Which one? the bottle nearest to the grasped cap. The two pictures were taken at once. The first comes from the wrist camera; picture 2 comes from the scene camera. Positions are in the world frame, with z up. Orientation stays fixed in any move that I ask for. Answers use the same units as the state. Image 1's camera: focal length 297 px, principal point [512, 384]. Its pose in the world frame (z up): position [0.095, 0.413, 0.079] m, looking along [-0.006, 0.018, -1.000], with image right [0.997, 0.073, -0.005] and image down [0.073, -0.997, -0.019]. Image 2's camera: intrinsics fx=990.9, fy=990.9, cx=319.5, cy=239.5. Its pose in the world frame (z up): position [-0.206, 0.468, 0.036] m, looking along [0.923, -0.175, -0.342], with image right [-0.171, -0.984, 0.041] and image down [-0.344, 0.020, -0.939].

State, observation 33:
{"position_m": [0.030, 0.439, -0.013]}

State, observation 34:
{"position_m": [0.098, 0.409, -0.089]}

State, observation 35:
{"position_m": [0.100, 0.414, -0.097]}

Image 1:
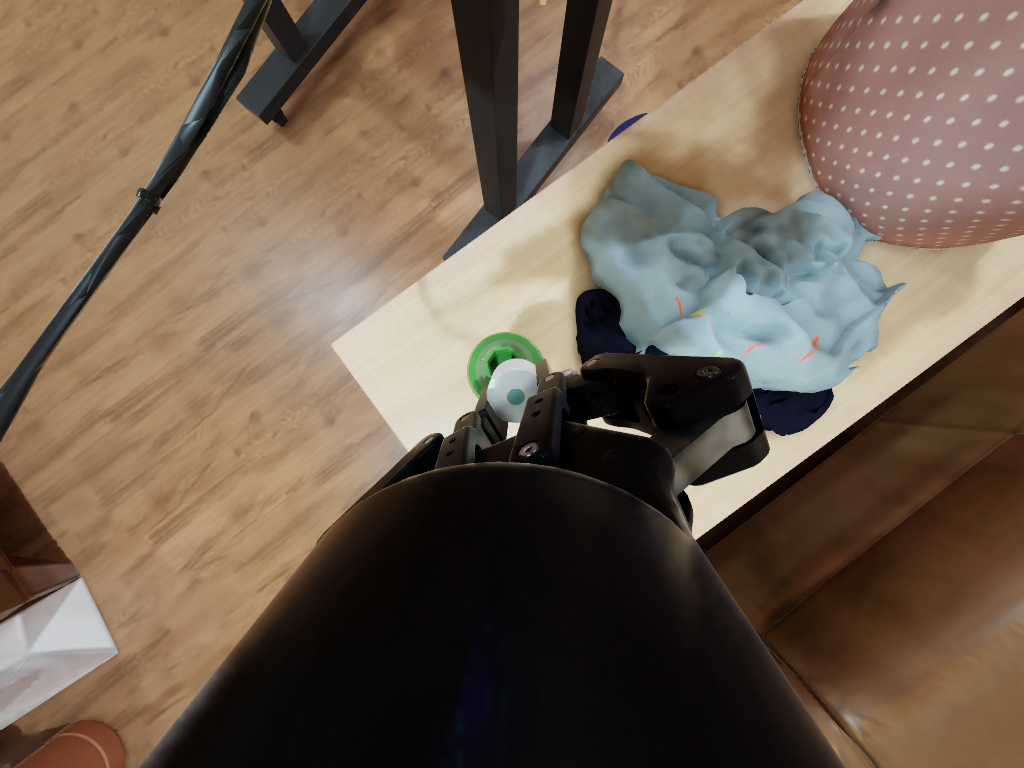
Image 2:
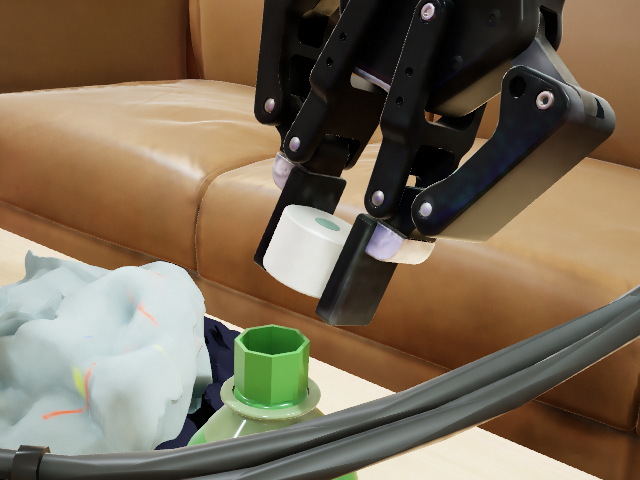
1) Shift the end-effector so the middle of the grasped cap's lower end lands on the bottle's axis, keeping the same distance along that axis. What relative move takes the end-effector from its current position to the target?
[-0.009, 0.011, 0.000]
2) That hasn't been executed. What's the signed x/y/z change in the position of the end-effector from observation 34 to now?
[0.002, 0.005, -0.008]
